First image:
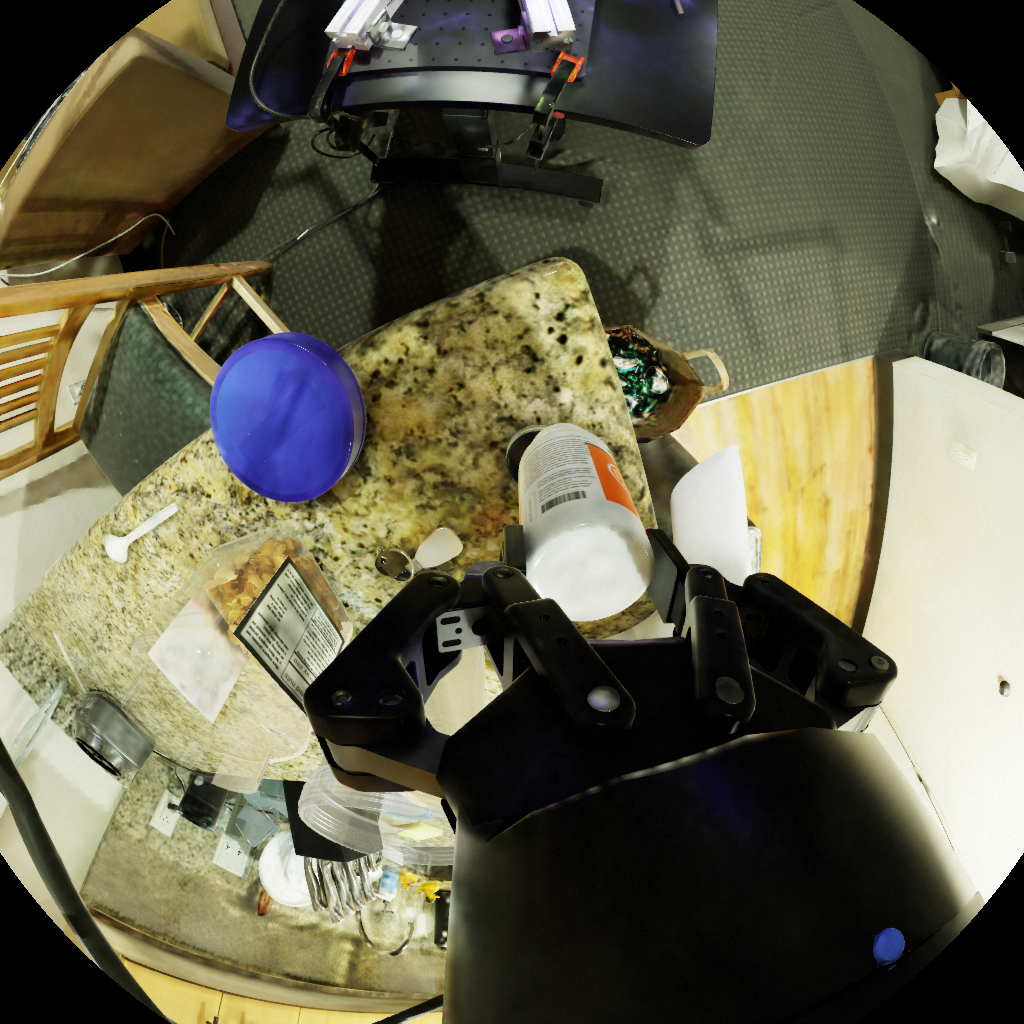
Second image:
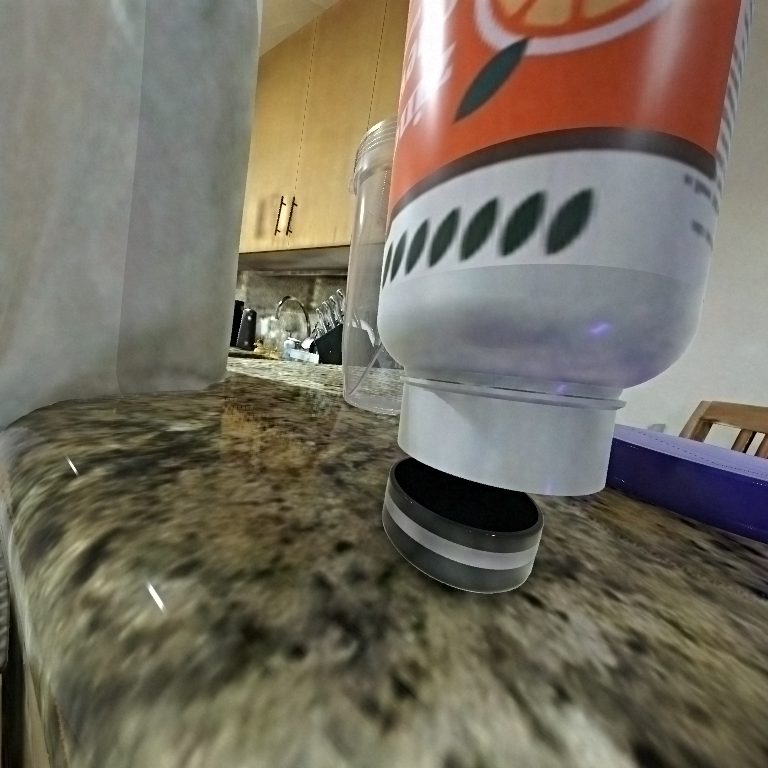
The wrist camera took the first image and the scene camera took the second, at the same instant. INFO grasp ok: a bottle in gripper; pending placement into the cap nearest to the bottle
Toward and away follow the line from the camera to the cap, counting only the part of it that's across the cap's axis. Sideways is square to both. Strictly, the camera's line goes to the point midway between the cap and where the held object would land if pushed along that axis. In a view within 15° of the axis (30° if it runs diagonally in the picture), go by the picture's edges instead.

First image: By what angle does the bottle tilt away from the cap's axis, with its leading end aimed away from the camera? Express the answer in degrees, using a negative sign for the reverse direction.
-5
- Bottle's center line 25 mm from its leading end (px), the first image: (567, 474)
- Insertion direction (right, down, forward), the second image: [-0.17, 0.98, 0.12]
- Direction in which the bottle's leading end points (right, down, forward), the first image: [0.00, -0.56, 0.83]
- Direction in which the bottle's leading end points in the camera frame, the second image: [-0.11, 0.99, 0.06]
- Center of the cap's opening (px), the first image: (538, 461)
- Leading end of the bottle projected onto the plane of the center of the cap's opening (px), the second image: (471, 523)
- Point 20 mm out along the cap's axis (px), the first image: (540, 475)
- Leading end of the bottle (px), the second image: (487, 451)
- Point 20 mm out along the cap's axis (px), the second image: (477, 414)
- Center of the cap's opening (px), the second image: (461, 485)
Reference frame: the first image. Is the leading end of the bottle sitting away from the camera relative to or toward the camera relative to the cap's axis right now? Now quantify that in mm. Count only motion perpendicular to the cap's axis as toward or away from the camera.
9.1 mm toward
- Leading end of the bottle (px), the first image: (562, 453)
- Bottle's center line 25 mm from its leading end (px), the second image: (504, 327)
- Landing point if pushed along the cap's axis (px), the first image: (560, 443)
